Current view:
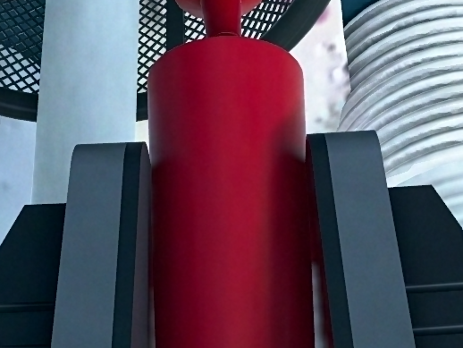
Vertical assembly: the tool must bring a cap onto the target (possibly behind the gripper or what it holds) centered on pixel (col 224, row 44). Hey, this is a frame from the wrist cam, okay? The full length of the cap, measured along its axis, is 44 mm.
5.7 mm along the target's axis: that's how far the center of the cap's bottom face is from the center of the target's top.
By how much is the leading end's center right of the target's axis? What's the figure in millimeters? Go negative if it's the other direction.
0.0
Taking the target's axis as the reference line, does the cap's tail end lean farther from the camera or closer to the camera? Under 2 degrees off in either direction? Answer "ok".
farther
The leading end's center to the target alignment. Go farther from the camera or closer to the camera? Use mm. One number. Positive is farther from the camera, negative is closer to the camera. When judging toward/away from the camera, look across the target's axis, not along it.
-0.1
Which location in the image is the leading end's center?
(225, 80)
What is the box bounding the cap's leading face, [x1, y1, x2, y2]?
[147, 34, 303, 119]
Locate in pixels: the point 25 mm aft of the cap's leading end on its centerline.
(233, 292)
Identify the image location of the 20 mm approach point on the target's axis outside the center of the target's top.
(229, 178)
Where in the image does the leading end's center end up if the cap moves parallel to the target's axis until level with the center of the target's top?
(224, 45)
